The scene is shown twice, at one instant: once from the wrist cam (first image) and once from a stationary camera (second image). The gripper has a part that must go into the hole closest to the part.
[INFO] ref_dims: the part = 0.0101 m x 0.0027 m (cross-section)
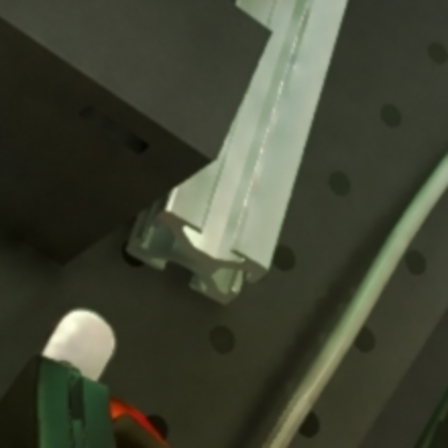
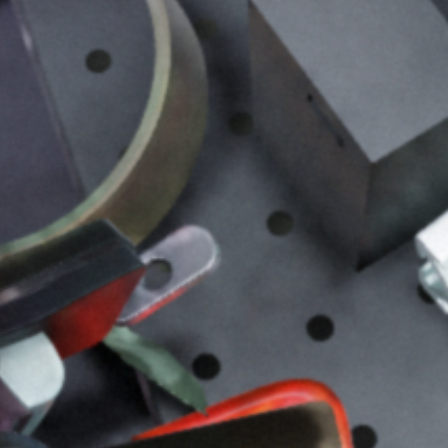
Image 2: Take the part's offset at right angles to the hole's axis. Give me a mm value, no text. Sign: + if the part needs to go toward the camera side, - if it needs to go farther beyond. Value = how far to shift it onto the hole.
-5.6

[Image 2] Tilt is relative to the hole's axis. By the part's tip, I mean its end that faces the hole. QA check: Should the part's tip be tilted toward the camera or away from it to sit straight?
The tip should be tilted 10° away from the camera.

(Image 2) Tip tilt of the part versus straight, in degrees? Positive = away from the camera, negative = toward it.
-10°

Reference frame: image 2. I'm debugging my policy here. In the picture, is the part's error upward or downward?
Downward

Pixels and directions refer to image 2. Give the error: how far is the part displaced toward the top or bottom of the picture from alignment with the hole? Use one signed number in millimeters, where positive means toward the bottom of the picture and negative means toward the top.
+8.0 mm
